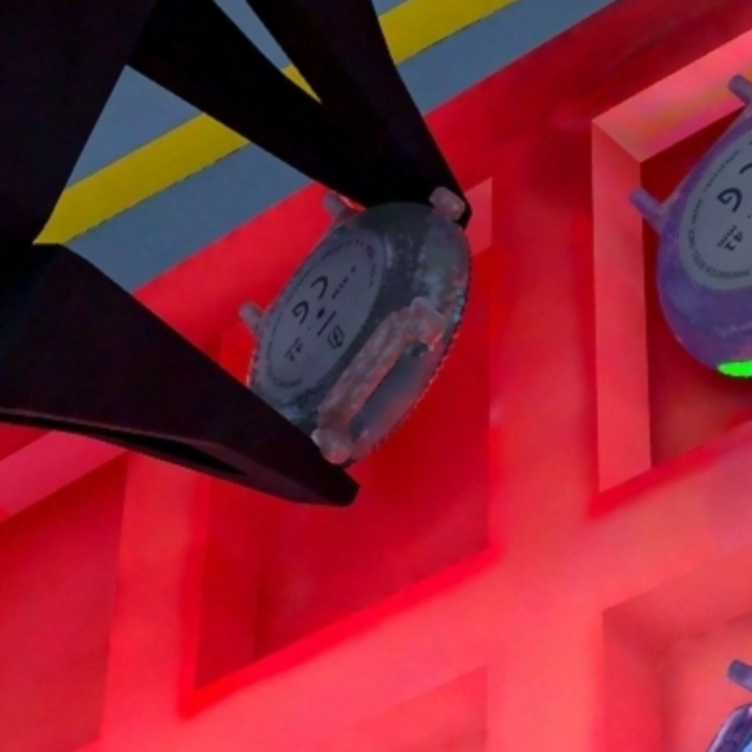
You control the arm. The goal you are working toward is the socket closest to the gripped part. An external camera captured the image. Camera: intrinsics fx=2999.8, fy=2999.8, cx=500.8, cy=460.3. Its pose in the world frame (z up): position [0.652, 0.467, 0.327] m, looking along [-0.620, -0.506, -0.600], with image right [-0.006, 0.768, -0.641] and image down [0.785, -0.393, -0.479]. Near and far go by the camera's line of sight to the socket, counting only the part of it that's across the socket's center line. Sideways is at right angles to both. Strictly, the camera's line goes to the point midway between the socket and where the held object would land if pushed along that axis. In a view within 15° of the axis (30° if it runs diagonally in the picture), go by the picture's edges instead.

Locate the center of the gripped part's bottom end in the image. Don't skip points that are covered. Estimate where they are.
[379, 350]
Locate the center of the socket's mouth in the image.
[345, 431]
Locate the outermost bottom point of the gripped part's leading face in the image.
[298, 476]
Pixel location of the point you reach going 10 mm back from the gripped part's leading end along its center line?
[325, 316]
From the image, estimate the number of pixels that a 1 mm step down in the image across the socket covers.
6.9
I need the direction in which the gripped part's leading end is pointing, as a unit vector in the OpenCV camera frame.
[0.74, 0.46, 0.49]
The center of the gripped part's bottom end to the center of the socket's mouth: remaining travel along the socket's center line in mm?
4.9 mm
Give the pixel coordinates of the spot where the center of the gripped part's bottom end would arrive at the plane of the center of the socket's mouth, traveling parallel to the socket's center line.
[402, 367]
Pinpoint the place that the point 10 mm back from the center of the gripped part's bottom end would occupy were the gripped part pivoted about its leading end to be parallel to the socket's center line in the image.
[332, 315]
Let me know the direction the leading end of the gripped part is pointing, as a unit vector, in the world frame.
[0.05, 0.14, -0.99]
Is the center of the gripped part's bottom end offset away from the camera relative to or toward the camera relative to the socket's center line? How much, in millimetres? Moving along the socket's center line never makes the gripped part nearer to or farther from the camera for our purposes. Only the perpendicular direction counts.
toward, 2.0 mm
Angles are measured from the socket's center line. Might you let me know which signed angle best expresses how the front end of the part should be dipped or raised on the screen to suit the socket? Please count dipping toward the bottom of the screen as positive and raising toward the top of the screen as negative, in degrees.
+4°
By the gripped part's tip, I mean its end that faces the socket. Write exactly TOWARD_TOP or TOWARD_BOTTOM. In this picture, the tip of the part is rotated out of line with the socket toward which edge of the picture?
TOWARD_TOP
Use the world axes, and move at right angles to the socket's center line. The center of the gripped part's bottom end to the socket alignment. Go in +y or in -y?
-y
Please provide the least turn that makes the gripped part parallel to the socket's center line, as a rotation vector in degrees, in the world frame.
[-8, 3, 0]
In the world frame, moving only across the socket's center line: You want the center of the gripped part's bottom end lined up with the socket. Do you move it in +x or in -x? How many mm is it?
+x, 6.4 mm
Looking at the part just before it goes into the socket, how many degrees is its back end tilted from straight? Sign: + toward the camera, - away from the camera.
-7°
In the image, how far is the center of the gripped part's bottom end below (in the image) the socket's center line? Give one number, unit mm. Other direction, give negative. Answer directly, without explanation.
-12.3
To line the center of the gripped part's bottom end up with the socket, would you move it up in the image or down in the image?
down
